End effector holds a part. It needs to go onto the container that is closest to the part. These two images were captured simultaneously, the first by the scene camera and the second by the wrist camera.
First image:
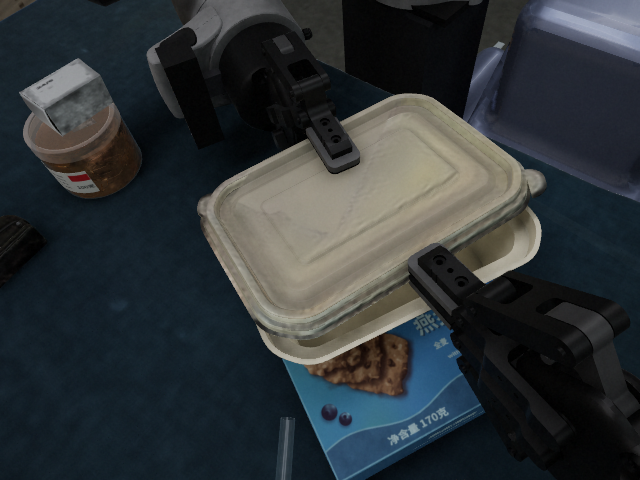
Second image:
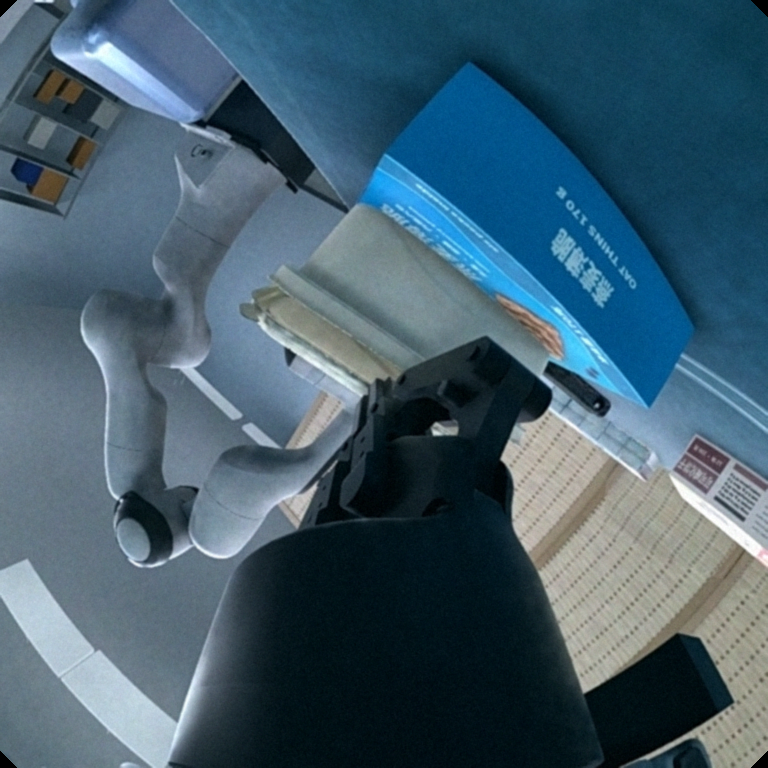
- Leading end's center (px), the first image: x=360, y=200
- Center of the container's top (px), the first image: x=375, y=227
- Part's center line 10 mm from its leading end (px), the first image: x=359, y=189
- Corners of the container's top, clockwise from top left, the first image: x=207, y=211, x=444, y=112, x=564, y=245, x=280, y=384
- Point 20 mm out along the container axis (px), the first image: x=375, y=208
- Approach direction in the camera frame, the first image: [0.08, 0.53, 0.84]
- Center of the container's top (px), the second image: x=396, y=354
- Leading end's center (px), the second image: x=385, y=359
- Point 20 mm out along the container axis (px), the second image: x=378, y=379
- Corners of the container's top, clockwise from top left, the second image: x=258, y=276, x=284, y=272, x=461, y=392, x=536, y=462
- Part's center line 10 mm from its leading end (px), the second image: x=377, y=370
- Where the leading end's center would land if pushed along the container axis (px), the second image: x=392, y=349
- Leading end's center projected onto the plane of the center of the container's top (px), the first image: x=360, y=208
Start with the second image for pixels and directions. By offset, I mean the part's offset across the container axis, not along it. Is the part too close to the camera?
No.
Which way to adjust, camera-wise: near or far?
Near.
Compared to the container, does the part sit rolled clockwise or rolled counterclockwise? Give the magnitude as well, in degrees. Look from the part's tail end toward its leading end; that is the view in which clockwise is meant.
6° counterclockwise
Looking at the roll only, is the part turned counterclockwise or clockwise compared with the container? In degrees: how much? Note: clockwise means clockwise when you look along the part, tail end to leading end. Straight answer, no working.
6° counterclockwise
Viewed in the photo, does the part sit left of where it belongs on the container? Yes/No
Yes
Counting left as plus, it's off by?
3.8 mm
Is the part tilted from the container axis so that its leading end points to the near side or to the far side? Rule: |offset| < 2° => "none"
Near side
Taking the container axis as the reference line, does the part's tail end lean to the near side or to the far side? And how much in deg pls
6° to the far side
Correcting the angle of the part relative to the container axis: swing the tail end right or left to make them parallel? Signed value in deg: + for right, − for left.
1
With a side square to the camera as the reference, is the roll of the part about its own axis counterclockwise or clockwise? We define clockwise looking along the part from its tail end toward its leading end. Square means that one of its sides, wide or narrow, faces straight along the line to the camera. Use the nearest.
Clockwise
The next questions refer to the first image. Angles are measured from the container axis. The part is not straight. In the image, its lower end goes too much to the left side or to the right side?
right
